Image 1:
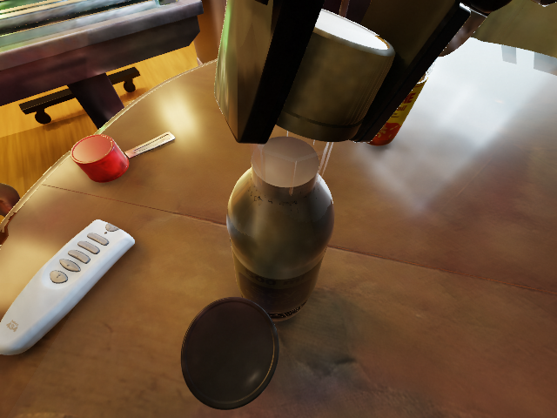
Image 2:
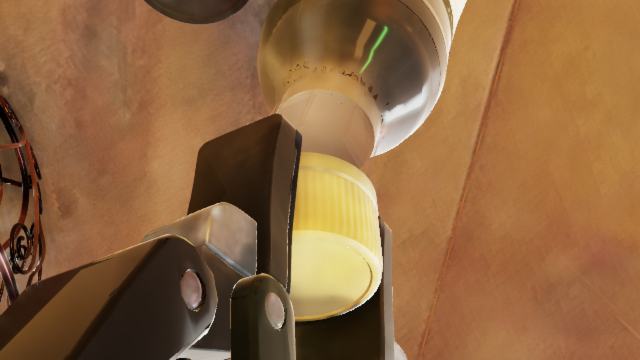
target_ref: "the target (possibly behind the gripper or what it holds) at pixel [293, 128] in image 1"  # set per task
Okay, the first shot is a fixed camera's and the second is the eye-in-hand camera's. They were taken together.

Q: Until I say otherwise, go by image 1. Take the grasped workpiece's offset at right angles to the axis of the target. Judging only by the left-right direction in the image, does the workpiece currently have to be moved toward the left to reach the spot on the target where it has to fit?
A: Yes

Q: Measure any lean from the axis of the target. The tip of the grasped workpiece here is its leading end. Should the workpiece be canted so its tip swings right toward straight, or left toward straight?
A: Right

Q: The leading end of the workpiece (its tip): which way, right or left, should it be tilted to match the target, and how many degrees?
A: Right, 13°

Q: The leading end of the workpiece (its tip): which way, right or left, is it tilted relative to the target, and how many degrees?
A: Left, 13°

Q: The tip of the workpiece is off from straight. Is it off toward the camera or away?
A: toward
